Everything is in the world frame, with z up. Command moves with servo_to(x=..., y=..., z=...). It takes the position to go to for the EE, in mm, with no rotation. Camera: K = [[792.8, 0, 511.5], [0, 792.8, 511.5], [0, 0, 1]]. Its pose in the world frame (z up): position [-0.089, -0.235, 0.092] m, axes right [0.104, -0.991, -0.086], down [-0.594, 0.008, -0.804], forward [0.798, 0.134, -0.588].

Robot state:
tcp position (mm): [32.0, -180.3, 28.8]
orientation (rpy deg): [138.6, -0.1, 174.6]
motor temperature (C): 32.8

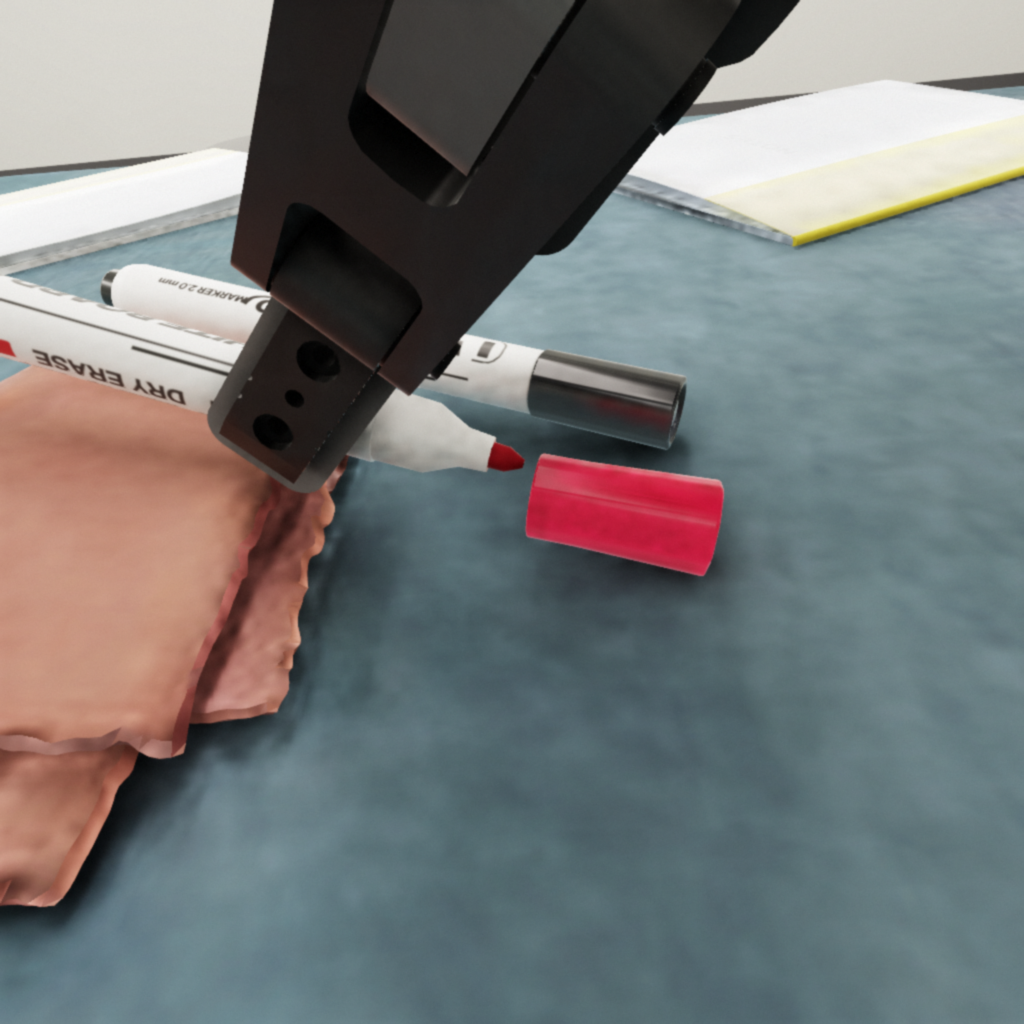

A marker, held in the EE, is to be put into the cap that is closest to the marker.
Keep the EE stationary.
servo_to(x=32.0, y=-180.3, z=28.8)
